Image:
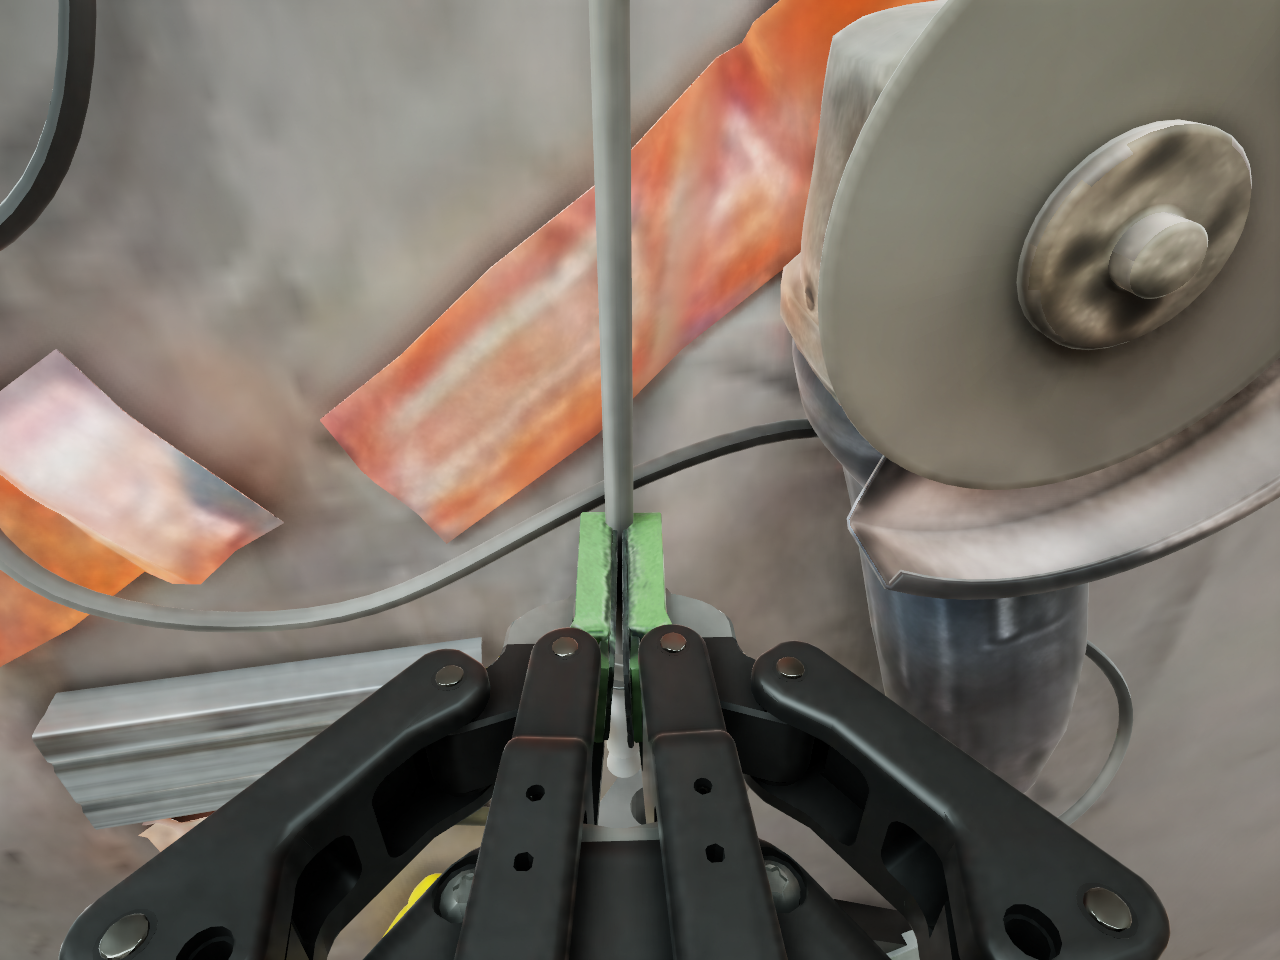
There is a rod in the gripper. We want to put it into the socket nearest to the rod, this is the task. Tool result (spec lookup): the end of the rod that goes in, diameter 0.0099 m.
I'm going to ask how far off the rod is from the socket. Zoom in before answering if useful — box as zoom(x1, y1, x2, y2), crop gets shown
zoom(520, 610, 750, 840)
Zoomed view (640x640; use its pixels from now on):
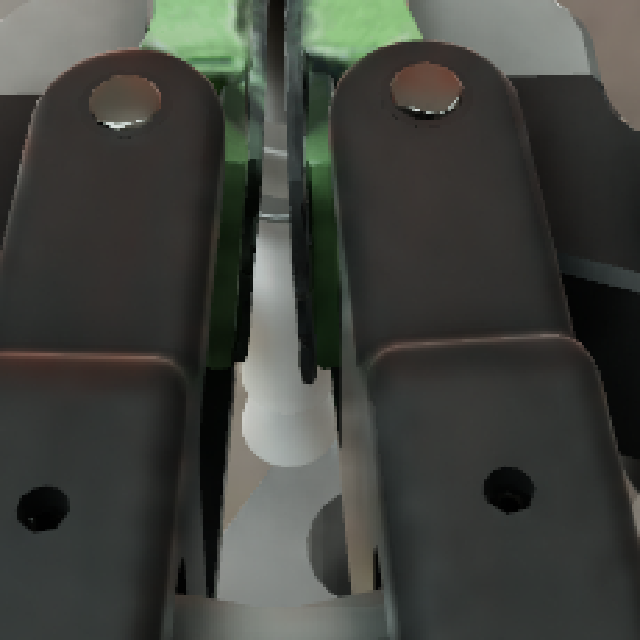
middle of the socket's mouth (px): [371, 545]
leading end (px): [290, 435]
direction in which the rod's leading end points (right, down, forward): [0.00, 0.85, 0.53]
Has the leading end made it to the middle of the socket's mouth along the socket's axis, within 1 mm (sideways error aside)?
no
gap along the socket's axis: 16.3 mm
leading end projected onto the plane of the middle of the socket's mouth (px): [292, 530]
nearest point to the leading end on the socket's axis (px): [373, 450]
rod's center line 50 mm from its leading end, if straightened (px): [285, 81]
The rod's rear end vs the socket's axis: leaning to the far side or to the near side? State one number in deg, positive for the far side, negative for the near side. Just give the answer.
0.3
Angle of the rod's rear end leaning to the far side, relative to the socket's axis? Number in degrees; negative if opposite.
0.3
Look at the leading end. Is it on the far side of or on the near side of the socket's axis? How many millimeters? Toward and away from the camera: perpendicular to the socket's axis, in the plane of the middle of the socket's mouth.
far side, 1.7 mm
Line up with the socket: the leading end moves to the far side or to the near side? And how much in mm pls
near side, 1.7 mm
